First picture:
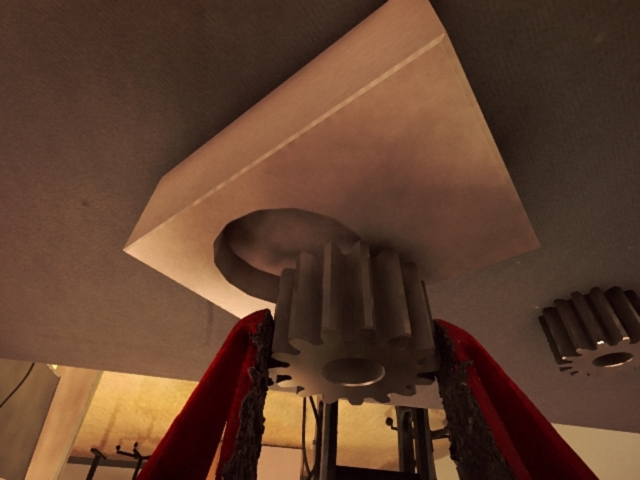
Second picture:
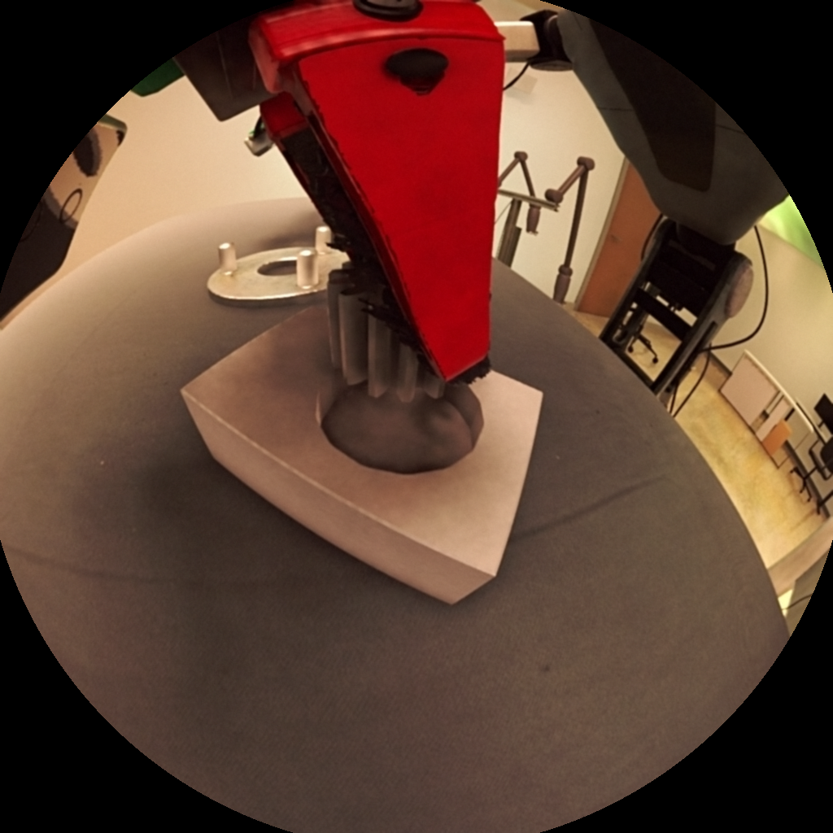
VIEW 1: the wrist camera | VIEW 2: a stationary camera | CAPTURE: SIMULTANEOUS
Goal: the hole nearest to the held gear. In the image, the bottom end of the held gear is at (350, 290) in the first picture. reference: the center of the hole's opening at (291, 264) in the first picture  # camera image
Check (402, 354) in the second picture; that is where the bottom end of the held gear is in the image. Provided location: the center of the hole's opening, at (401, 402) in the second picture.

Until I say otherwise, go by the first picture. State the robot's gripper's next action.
Swing the held gear's tail end 3° away from the viewer, pivoting on its leading end. Move the held gear 17 mm to the left and 8 mm toward the viewer. Then slide it straight in.
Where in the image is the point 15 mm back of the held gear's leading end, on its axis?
(351, 335)
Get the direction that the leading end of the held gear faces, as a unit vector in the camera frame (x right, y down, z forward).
[0.04, -0.71, 0.71]
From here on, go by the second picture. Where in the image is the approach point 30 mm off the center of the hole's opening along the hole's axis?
(419, 293)
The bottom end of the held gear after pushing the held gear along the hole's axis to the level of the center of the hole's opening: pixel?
(401, 360)
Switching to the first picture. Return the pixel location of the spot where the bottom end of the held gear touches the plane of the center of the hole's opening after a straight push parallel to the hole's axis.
(350, 283)
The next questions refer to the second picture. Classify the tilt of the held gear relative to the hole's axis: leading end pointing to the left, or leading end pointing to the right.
right
